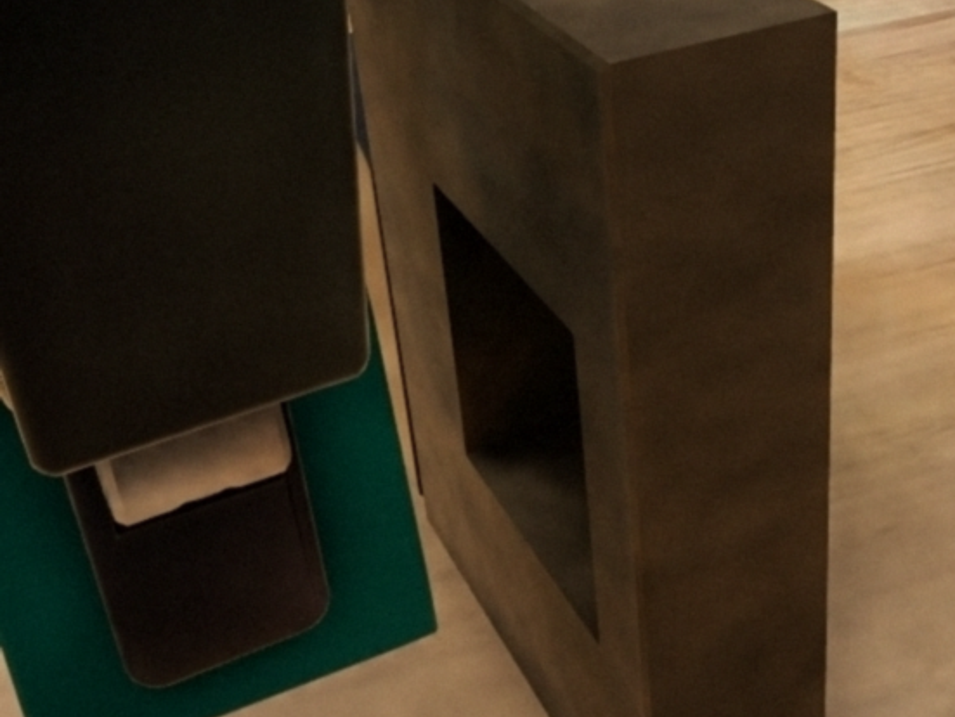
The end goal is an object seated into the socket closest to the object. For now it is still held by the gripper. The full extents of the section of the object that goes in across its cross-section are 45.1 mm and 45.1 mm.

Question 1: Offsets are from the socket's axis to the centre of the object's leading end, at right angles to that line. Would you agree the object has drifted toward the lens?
Yes
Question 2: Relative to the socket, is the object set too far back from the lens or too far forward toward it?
Too far forward toward the lens, 4.5 mm.
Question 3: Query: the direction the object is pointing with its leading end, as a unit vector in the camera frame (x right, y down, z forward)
[0.88, -0.26, 0.40]
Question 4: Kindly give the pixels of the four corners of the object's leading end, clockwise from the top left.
[269, 191], [367, 275], [441, 634], [337, 491]
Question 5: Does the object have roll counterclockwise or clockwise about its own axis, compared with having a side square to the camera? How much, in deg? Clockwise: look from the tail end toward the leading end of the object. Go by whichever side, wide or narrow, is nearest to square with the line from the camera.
Clockwise, 23 degrees
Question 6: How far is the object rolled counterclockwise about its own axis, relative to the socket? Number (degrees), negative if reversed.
11
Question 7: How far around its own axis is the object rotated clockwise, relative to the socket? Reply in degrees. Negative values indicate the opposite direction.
-11
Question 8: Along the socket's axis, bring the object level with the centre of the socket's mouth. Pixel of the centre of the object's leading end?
[505, 351]
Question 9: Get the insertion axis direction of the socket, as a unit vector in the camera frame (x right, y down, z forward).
[0.88, -0.26, 0.39]
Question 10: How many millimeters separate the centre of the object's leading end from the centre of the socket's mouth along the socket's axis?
20.9 mm
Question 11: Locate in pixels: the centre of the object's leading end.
[350, 398]
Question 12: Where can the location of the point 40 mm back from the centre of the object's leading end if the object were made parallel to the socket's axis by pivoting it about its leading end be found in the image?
[10, 503]
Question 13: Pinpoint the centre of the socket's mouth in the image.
[511, 404]
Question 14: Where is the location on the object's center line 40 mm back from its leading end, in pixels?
[10, 503]
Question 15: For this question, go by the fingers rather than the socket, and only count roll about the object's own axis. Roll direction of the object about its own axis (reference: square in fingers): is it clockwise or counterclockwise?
Counterclockwise
